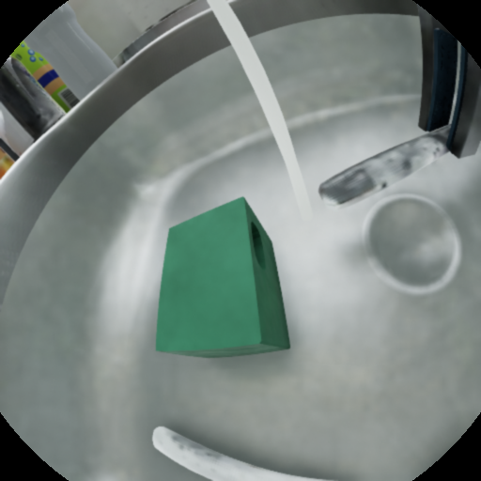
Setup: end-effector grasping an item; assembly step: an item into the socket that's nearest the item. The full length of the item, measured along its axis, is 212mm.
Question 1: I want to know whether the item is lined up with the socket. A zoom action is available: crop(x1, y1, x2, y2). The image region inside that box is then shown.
crop(200, 100, 430, 330)
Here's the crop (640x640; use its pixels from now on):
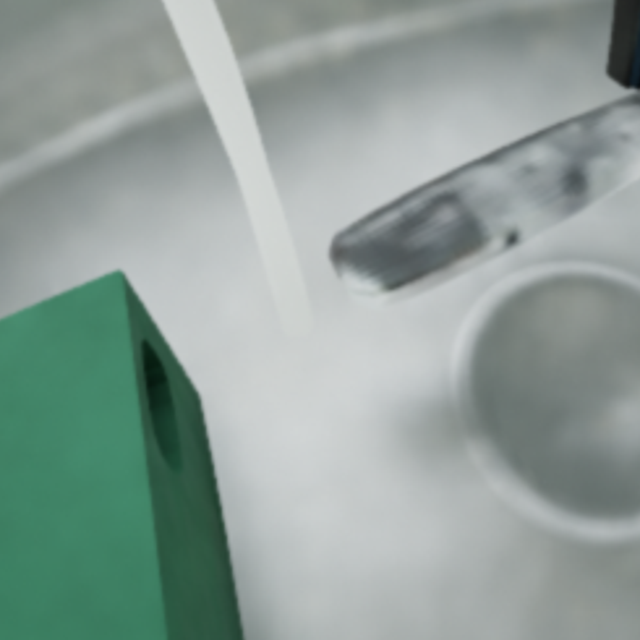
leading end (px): (340, 277)
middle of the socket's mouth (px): (162, 405)
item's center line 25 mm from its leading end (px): (477, 210)
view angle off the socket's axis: 76°
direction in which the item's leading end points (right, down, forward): [-0.85, 0.42, 0.33]
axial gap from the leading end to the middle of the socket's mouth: 30.7 mm
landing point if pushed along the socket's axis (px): (153, 344)
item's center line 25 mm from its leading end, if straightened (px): (484, 229)
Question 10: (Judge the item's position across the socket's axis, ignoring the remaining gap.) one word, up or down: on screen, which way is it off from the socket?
up
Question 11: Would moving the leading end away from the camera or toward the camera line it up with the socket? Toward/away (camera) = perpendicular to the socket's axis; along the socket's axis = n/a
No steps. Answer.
toward
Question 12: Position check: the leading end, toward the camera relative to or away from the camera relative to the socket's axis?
away
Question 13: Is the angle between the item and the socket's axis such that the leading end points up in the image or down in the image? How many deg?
7° down
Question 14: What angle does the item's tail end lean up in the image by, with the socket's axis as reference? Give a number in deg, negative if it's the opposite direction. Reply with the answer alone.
7
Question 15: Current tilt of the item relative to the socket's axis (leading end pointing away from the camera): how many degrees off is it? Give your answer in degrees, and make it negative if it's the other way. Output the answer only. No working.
2
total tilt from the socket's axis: 7°
